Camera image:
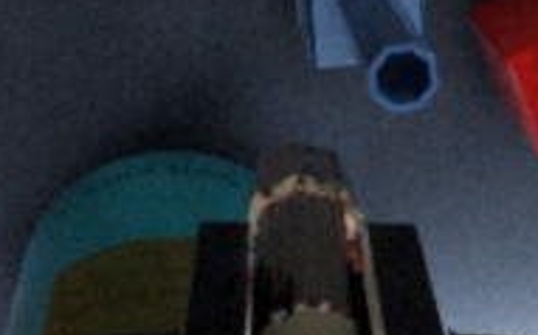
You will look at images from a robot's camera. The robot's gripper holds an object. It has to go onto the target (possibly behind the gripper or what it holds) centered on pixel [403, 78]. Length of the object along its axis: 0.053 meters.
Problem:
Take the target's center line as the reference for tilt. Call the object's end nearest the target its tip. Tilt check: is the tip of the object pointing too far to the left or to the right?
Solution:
right
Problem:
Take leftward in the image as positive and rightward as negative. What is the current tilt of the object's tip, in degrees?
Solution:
-3°
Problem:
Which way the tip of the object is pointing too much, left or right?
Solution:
It points too much to the right.
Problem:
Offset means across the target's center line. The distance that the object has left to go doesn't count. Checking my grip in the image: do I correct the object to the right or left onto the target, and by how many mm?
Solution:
Right, 22.9 mm
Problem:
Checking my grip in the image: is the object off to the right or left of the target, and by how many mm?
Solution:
Left, 22.9 mm
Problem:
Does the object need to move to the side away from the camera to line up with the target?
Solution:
No
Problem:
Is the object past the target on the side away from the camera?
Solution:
Yes
